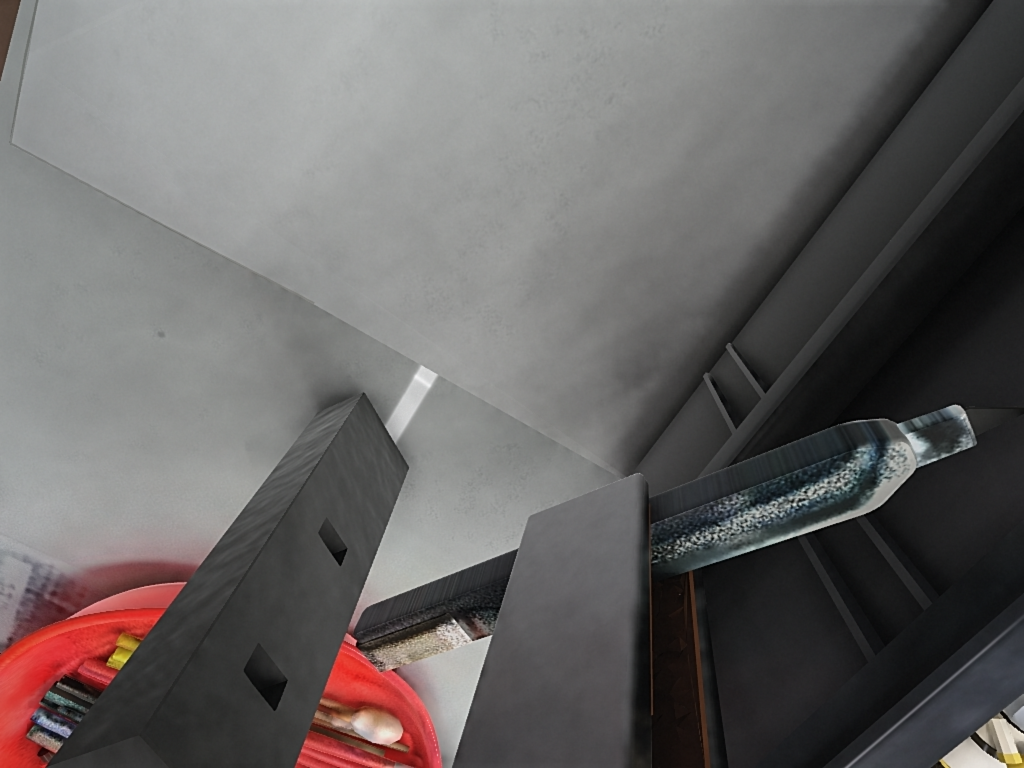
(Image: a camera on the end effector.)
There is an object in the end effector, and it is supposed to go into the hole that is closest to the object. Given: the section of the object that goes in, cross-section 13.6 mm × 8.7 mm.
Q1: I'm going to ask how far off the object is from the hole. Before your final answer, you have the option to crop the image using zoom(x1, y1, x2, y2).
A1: zoom(200, 348, 620, 768)
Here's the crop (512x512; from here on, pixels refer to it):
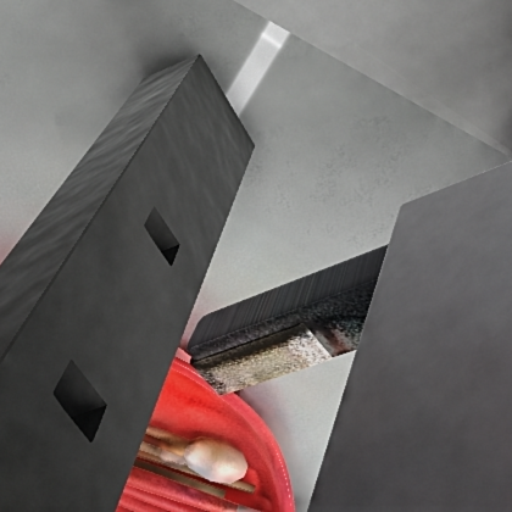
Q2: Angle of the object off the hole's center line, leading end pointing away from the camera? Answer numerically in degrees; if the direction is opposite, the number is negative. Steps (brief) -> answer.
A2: If it were straight, the object would be seen about 60° from end-on
It's seen about 49° from end-on
Its tail end leans 60 - 49 = 11° closer to the camera, so its leading end points farther from the camera
So: 11
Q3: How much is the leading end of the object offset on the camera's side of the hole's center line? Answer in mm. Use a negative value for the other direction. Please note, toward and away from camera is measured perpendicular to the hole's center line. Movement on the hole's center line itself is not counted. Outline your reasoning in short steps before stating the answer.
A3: Leading end at (205, 359), hole at (81, 400)
Gap along the axis ≈ 28.6 mm
Pushed straight in, it lands at (88, 400)
Its miss has a component of 6.8 px farther from the camera
Scale that way ≈ 3.27 px/mm
Offset = 6.8 / 3.27 = 2.1 mm
So: -2.1
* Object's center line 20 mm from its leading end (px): (283, 331)
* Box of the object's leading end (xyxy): [181, 325, 227, 394]
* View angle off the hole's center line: 52°
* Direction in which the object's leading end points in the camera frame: [-0.83, 0.42, 0.37]
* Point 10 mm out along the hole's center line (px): (121, 386)
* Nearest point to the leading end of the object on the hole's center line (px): (200, 359)
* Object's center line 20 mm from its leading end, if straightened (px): (293, 329)
